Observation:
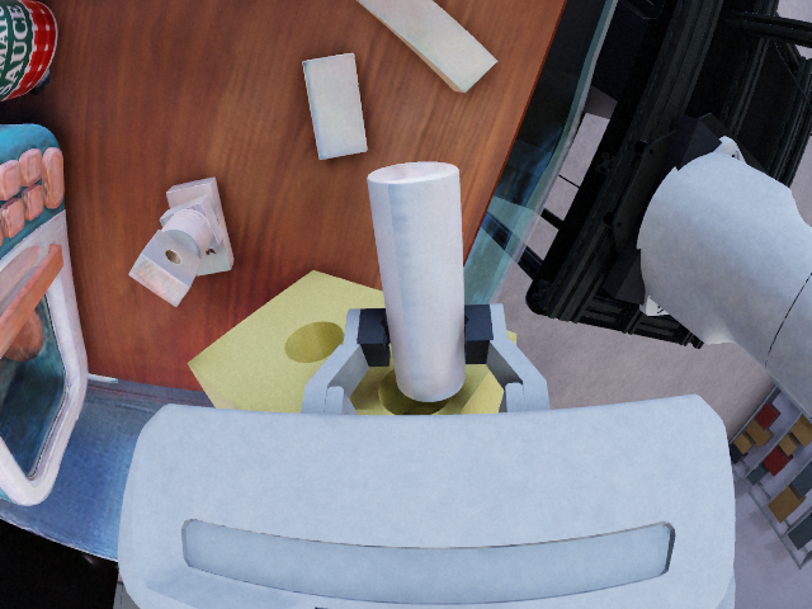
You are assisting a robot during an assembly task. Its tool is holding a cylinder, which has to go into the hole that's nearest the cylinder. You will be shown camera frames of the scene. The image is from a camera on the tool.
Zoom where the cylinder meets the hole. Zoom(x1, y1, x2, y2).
zoom(190, 70, 570, 450)
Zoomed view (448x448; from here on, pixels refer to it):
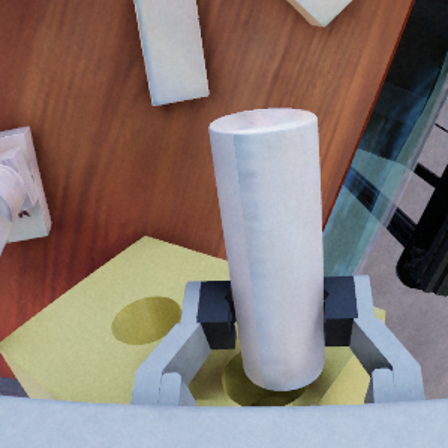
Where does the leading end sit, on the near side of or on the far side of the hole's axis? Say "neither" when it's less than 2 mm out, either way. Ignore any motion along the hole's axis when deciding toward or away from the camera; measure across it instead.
neither
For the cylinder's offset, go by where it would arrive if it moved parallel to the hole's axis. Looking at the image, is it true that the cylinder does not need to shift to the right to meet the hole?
Yes
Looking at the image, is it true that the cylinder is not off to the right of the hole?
No
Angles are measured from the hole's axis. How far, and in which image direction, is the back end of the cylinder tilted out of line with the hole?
2° to the right
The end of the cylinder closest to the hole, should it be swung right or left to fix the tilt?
It should be swung right.
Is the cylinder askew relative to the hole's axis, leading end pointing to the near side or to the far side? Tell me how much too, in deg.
4° to the near side
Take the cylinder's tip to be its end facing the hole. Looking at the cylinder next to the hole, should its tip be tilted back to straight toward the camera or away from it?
Its tip should be tilted back away from the camera.
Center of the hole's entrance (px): [266, 374]
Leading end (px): [284, 362]
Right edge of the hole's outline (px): [310, 367]
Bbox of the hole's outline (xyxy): [222, 343, 311, 410]
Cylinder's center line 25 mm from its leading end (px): [279, 307]
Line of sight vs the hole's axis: 42°
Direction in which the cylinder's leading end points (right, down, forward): [0.10, 0.85, 0.52]
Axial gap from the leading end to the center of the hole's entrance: 6 mm
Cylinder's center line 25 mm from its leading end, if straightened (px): [277, 311]
